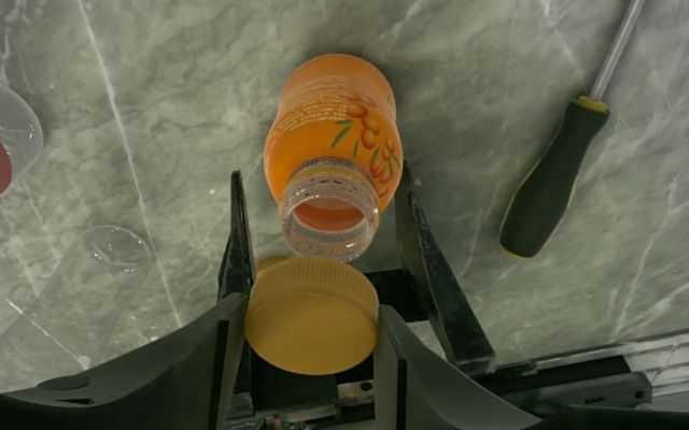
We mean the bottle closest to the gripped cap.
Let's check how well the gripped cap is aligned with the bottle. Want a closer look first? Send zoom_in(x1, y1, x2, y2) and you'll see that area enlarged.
zoom_in(190, 170, 410, 390)
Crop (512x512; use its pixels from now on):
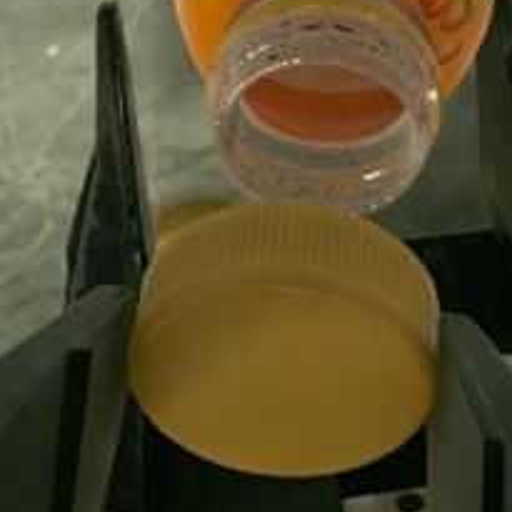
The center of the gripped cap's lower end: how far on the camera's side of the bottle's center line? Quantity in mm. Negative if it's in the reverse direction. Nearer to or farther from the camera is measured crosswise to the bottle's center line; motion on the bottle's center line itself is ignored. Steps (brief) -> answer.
Leading end at [290, 311], bottle at [320, 144]
Gap along the axis ≈ 34.5 mm
Pushed straight on, it lands at [306, 152]
Its miss has a component of 8.6 px away from the camera
Scale that way ≈ 4.78 px/mm
Offset = 8.6 / 4.78 = 1.8 mm
So: -1.8
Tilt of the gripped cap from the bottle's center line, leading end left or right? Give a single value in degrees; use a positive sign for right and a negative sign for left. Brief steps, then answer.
Leading end at [290, 311]
10 mm back along its center line: [283, 369]
If it were straight, that would be at [284, 370]
The difference has a component of 1.1 px left
At about 7.77 px/mm, that's 1.1 / 7.77 = 0.1 mm
Its back end leans asin(0.1 / 10) = 1° that way, so its leading end points right
So: 1
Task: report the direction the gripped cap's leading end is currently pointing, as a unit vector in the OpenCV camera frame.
[0.04, -0.59, 0.81]
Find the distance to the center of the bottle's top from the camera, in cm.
17.1 cm
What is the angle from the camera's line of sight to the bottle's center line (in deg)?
39°
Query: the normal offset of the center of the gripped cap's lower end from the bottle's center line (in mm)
2.9 mm
